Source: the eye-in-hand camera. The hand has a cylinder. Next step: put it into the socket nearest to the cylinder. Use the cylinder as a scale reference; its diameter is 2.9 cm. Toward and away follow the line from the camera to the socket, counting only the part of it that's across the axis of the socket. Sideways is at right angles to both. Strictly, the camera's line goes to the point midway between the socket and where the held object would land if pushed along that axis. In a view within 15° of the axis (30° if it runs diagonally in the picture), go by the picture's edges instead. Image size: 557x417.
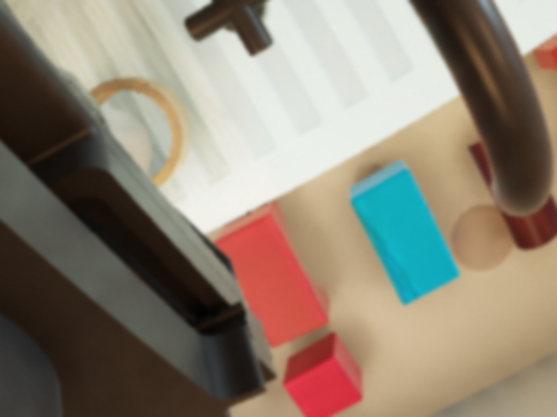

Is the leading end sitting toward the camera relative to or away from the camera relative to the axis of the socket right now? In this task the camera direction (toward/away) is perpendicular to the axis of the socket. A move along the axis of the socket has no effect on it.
away
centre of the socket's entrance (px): [124, 138]
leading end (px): [110, 152]
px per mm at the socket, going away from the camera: 2.8
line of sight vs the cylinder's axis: 19°
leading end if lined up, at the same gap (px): [121, 139]
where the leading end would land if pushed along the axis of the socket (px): [113, 150]
